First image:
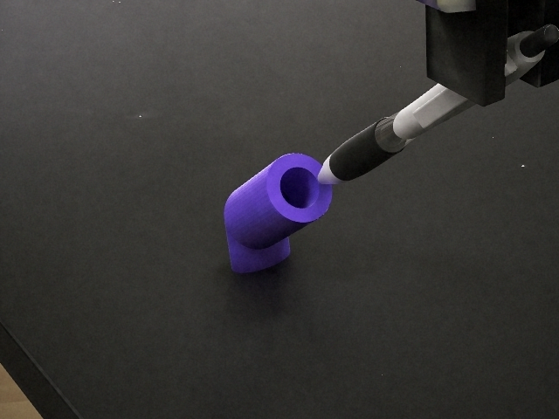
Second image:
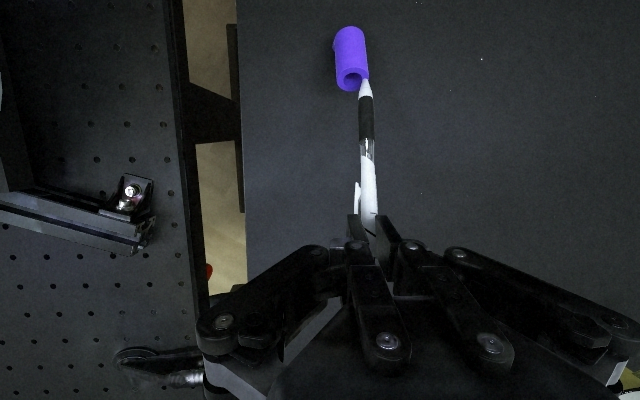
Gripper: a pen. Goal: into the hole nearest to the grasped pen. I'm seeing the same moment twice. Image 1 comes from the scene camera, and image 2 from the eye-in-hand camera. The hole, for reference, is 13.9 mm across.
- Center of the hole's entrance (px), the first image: [299, 187]
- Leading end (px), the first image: [322, 178]
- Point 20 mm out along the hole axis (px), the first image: [325, 171]
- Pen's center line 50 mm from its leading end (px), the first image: [386, 138]
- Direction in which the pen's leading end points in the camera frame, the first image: [-0.33, 0.21, 0.92]
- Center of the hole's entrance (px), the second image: [352, 79]
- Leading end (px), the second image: [365, 80]
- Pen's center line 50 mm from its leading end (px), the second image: [366, 138]
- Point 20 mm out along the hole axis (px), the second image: [354, 101]
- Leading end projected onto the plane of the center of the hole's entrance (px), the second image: [365, 79]
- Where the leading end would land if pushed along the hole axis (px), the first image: [322, 178]

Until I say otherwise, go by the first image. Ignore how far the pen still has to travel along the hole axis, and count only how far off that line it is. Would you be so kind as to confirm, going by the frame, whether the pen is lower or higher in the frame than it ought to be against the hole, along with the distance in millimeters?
Higher, 4.0 mm

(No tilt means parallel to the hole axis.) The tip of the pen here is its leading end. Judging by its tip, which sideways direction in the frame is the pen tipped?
Right

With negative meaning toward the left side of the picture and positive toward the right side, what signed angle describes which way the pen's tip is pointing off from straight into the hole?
+3°

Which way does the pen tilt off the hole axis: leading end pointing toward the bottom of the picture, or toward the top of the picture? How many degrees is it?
Up, 2°

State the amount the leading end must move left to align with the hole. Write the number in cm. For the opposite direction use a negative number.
0.82

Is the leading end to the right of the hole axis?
Yes
